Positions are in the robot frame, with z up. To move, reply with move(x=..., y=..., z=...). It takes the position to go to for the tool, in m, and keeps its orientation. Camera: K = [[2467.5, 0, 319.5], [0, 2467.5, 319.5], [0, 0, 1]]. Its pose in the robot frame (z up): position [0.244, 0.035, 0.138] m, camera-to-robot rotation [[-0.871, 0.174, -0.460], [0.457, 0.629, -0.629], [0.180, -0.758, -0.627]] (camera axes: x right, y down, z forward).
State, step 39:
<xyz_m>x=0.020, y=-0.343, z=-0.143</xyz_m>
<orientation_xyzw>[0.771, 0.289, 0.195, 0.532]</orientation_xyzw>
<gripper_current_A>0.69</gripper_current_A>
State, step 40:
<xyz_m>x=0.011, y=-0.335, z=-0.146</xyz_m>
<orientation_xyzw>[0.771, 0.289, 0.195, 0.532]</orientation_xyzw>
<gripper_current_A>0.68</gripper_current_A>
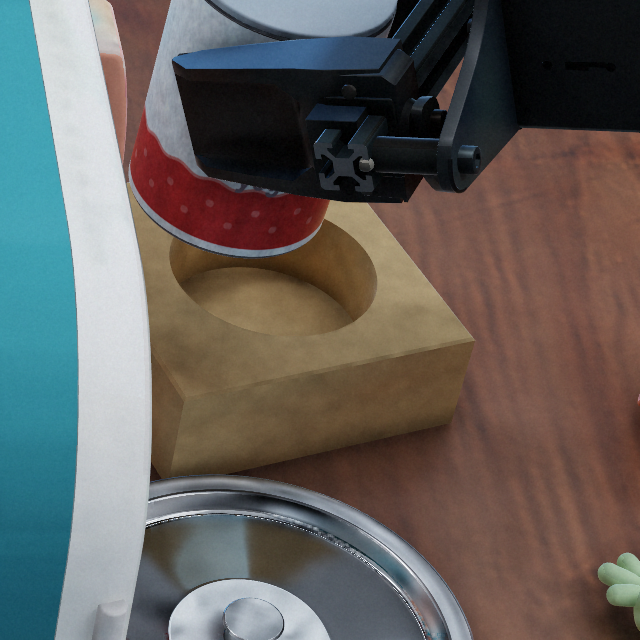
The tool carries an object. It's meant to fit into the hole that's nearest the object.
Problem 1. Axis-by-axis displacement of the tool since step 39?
x=-0.009, y=0.008, z=-0.003

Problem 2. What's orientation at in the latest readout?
[0.771, 0.289, 0.195, 0.532]

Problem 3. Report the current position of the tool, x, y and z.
x=0.011, y=-0.335, z=-0.146

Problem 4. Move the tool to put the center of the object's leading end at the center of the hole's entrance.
move(x=-0.013, y=-0.346, z=-0.181)

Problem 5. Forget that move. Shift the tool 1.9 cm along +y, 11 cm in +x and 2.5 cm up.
move(x=0.121, y=-0.316, z=-0.121)
